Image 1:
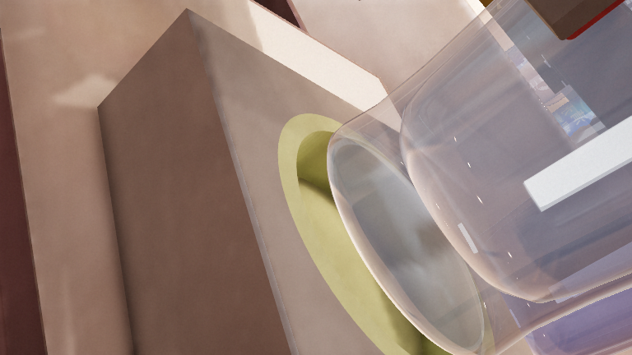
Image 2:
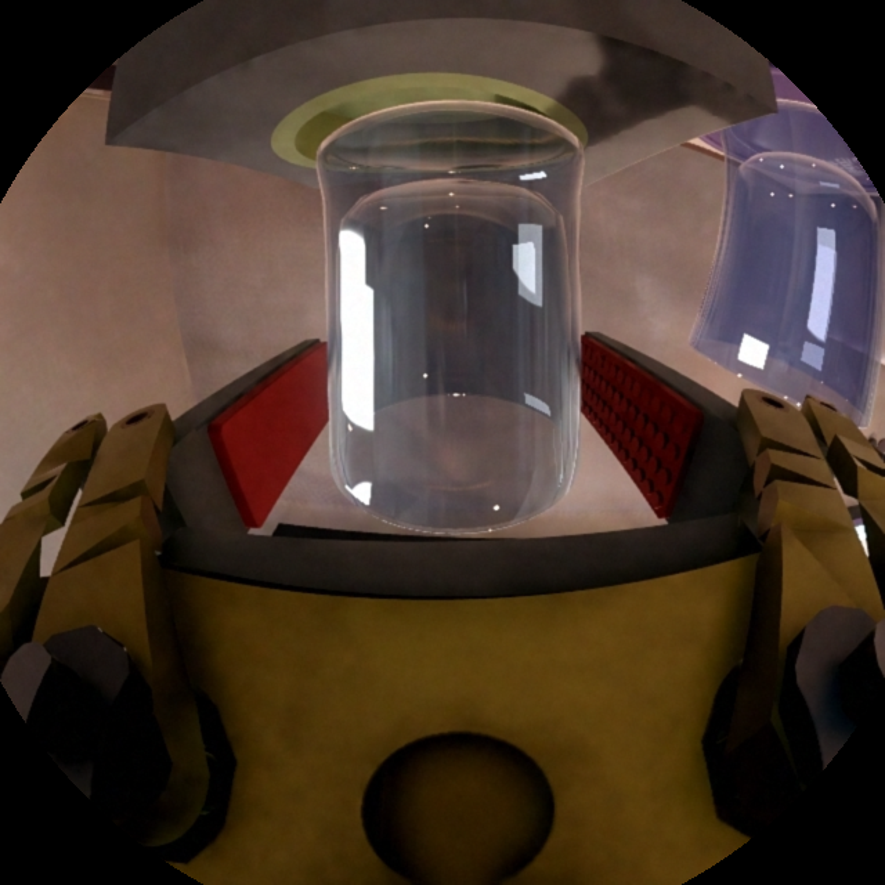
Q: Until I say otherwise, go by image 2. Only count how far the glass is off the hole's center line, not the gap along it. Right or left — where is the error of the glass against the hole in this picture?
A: Right

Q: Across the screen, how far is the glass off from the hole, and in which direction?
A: 5.0 mm to the right

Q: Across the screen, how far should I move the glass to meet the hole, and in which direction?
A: 5.0 mm to the left

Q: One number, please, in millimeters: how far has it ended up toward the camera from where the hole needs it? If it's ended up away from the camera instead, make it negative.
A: +0.9 mm

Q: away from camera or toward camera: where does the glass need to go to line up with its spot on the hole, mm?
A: away from camera, 0.9 mm
